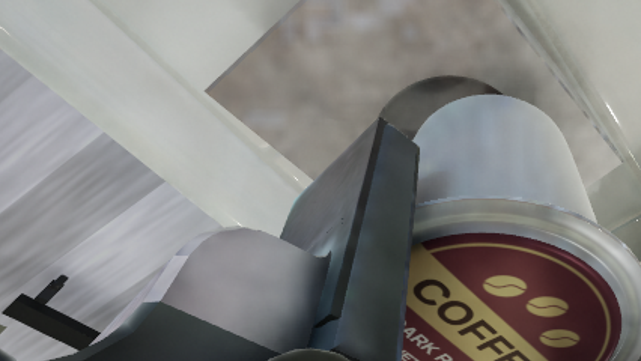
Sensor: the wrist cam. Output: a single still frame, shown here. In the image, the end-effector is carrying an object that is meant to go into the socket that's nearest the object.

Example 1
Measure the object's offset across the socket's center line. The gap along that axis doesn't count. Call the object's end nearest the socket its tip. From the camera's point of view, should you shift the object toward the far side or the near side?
The far side

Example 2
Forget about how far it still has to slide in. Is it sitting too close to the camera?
Yes

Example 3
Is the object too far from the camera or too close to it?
Too close to the camera, by 3 mm.

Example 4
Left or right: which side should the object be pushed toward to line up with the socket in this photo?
left

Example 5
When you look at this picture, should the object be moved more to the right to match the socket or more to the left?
left

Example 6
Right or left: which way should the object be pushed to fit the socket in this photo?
It should be pushed to the left.

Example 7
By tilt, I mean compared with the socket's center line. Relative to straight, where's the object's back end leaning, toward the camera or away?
It's leaning away from the camera.

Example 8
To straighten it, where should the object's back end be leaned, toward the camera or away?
It should be leaned toward the camera.

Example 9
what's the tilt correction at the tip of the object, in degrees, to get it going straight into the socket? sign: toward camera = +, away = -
-3°

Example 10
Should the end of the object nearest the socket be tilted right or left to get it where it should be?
left

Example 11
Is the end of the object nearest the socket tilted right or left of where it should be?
right

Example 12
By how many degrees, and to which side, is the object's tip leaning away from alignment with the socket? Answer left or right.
5 degrees, right
